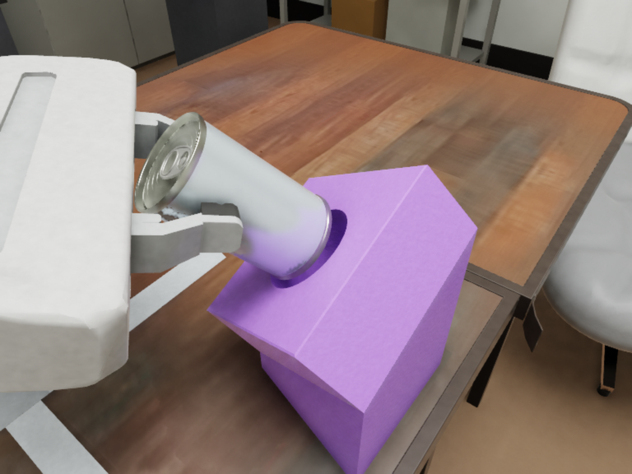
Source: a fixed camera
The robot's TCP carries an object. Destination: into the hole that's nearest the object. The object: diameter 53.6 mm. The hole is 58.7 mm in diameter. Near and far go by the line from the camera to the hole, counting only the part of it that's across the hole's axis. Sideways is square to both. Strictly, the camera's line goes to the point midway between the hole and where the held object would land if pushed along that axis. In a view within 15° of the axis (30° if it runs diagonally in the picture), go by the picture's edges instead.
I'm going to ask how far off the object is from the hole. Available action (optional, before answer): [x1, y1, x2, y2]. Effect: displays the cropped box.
[110, 10, 450, 350]
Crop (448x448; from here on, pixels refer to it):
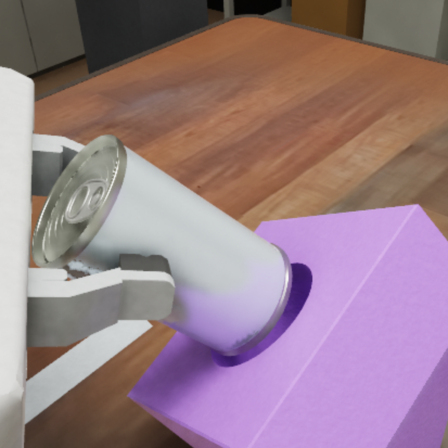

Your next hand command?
Swing the object's rear end 11° up in the image and 13° away from the camera, pivoting on its leading end. Shift the object 2.6 mm toward the camera. Then slide it straight in.

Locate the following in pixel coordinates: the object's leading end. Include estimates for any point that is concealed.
x=247, y=299

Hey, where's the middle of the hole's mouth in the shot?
x=259, y=313

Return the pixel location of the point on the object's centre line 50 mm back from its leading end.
x=157, y=247

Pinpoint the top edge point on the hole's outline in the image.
x=306, y=265

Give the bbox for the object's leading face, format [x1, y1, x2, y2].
[205, 244, 293, 356]

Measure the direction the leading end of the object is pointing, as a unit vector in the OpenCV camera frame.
[0.68, 0.40, 0.61]

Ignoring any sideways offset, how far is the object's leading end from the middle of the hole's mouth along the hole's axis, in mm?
7.9 mm

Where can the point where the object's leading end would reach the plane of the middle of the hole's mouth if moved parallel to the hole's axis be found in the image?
x=259, y=310

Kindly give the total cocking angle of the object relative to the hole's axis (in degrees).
17°

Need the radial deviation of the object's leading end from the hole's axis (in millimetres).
2.6 mm
